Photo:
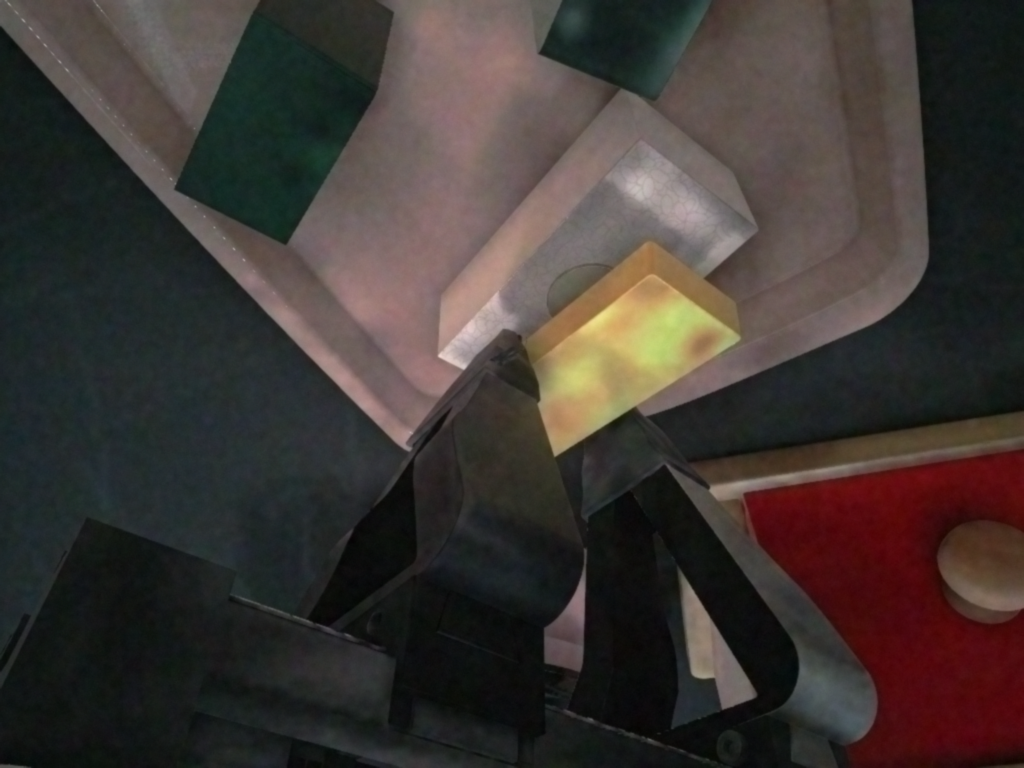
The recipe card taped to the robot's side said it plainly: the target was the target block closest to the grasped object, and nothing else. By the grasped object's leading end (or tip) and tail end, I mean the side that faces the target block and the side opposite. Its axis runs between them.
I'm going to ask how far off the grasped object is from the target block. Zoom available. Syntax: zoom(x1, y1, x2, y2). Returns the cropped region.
zoom(390, 110, 890, 610)
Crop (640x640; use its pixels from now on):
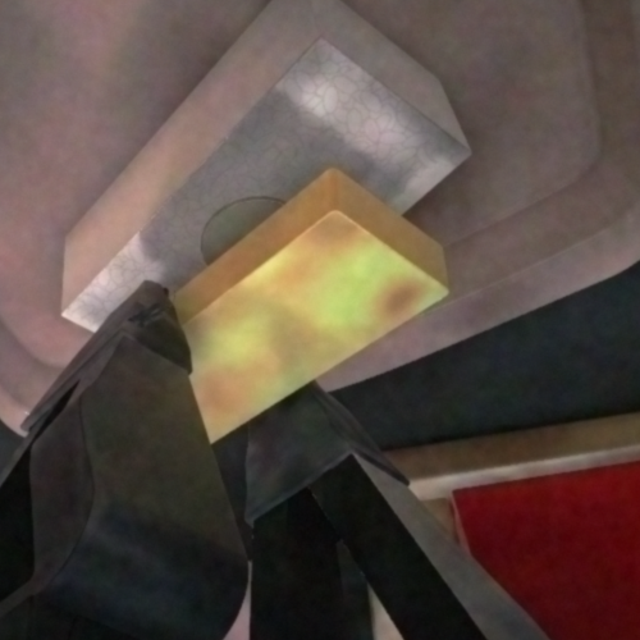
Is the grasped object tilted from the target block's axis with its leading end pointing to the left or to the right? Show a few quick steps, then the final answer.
Leading end at [225, 329]
10 mm back along its center line: [223, 374]
If it were straight, that would be at [230, 371]
The difference has a component of 7.7 px to the left
At about 6.03 px/mm, that's 7.7 / 6.03 = 1.3 mm
Its tail end leans asin(1.3 / 10) = 7° that way, so its leading end points to the right
So: right
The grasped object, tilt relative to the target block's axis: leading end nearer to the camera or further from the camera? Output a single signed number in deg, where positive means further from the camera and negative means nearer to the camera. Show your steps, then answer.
Leading end at [225, 329]
10 mm back along its center line: [223, 374]
If it were straight, that would be at [230, 371]
The difference has a component of 2.6 px further from the camera
At about 4.12 px/mm, that's 2.6 / 4.12 = 0.6 mm
Its tail end leans asin(0.6 / 10) = 3° that way, so its leading end points nearer to the camera
So: -3
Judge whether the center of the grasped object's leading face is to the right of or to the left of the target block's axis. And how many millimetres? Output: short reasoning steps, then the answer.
Leading end at [225, 329], target block at [254, 245]
Gap along the axis ≈ 10.9 mm
Pushed straight on, it lands at [220, 287]
Its miss has a component of 39.5 px to the left
Scale that way ≈ 5.66 px/mm
Offset = 39.5 / 5.66 = 7.0 mm
So: left, 7.0 mm
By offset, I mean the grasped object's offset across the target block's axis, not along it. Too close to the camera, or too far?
Too far.
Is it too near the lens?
No
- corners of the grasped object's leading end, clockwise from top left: [49, 394], [333, 164], [445, 248], [149, 446]
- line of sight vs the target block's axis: 40°
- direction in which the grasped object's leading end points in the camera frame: [0.09, -0.76, 0.64]
